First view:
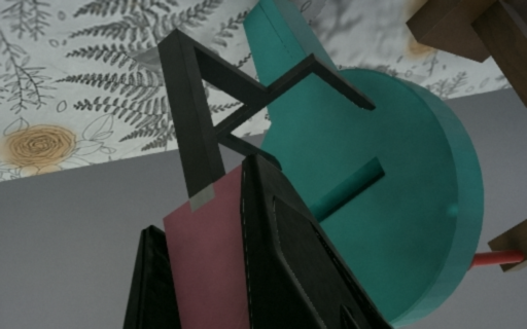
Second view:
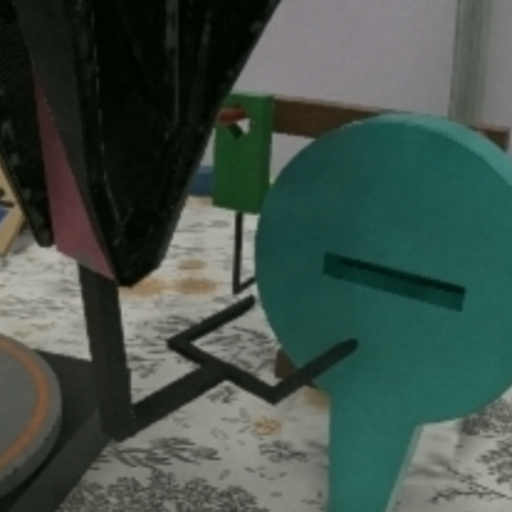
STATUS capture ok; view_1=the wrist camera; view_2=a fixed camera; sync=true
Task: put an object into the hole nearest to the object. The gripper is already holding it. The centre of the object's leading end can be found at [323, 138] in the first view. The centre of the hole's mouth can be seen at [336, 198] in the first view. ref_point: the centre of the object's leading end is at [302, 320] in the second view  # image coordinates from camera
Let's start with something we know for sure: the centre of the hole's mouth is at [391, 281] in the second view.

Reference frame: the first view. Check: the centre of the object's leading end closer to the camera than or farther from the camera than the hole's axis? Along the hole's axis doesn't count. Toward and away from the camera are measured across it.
Closer
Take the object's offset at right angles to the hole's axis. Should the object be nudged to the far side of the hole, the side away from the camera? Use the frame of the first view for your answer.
Yes
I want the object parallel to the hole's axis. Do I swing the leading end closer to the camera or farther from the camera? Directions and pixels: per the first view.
Closer
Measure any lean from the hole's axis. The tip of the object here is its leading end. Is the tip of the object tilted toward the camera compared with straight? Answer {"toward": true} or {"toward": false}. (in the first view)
{"toward": false}
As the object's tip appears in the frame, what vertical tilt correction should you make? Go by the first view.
Tip tilted up
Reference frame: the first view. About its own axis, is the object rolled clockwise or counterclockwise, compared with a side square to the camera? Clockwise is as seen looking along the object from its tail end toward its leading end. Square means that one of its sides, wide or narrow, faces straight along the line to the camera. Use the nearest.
Clockwise
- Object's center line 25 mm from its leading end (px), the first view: [284, 113]
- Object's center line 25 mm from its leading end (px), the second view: [249, 352]
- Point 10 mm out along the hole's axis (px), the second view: [381, 290]
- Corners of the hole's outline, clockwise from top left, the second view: [324, 251], [466, 287], [461, 312], [322, 275]
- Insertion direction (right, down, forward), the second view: [0.56, -0.26, 0.79]
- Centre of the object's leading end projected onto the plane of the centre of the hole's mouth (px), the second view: [330, 298]
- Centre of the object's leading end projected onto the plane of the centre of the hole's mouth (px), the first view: [361, 144]
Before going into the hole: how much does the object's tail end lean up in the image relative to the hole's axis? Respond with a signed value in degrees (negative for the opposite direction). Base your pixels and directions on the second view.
-7
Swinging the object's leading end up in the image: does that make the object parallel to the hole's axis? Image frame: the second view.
No
